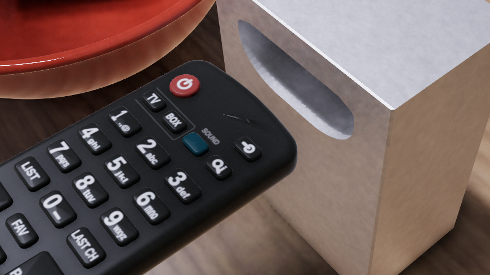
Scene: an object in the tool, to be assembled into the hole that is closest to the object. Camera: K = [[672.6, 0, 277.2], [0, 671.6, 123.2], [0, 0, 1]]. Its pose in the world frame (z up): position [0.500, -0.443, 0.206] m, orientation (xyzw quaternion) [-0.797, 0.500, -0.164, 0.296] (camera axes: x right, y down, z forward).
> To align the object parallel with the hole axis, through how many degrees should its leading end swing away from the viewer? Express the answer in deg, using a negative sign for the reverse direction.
0
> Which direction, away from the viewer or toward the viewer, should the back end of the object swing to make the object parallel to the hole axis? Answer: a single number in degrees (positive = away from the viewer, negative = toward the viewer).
0
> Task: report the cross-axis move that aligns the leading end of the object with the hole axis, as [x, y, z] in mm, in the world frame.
[-1.4, -3.2, 5.7]
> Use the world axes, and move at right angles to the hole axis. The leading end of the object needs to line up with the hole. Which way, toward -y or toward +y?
-y
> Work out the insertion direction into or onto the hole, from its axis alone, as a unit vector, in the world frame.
[0.91, -0.41, 0.00]
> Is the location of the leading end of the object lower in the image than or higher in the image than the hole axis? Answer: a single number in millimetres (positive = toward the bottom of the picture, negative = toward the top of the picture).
0.5
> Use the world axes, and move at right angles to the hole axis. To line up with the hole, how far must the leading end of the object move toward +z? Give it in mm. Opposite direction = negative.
5.7
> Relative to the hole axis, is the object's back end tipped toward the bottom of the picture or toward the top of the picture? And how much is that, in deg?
Down, 1°
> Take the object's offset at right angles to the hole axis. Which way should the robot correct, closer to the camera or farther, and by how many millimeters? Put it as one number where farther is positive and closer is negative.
-6.7 mm
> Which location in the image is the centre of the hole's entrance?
[292, 83]
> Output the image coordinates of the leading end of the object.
[257, 108]
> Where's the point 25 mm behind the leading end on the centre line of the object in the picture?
[180, 158]
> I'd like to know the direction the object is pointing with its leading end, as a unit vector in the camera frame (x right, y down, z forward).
[0.77, -0.52, 0.38]
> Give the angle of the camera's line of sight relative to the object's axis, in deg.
69°
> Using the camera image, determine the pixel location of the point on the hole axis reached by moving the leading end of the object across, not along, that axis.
[265, 101]
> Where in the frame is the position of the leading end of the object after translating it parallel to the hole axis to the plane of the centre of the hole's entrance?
[284, 91]
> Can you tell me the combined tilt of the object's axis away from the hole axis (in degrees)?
1°
